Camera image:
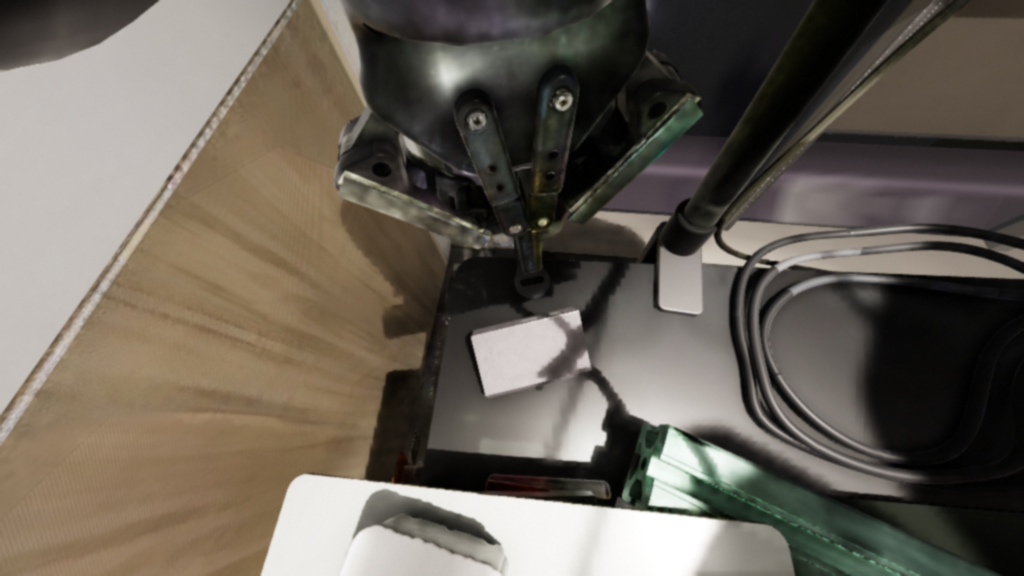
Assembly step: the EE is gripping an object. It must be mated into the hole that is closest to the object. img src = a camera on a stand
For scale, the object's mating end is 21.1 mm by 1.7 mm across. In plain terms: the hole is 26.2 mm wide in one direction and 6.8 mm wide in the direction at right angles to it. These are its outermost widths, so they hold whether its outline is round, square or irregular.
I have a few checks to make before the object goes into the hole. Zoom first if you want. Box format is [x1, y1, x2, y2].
[510, 260, 610, 360]
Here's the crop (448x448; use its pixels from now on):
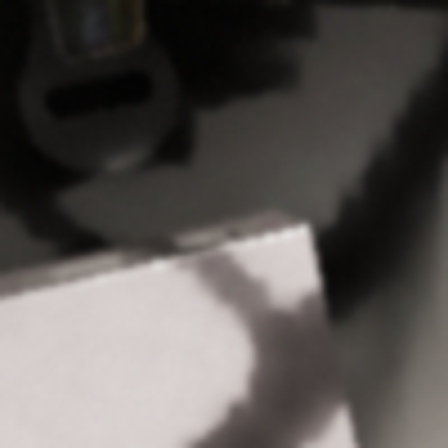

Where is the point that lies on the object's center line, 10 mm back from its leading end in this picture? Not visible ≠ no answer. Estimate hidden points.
(99, 99)

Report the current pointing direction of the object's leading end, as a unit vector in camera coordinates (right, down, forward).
[0.21, 0.97, 0.12]

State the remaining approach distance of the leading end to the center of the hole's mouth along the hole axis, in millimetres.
11.2 mm

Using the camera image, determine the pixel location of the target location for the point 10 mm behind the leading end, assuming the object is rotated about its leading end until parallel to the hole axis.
(98, 99)

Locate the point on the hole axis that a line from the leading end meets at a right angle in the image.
(120, 173)

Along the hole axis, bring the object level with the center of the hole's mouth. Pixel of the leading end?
(133, 252)

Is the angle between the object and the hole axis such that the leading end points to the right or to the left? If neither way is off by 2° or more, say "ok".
ok

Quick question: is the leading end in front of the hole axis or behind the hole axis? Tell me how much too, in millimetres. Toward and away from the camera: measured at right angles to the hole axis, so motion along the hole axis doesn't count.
Unclear from this view: somewhere between 5.0 mm in front and 7.0 mm behind. I'd look again from closer, or from another side.

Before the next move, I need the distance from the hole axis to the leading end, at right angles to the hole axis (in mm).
2.4 mm
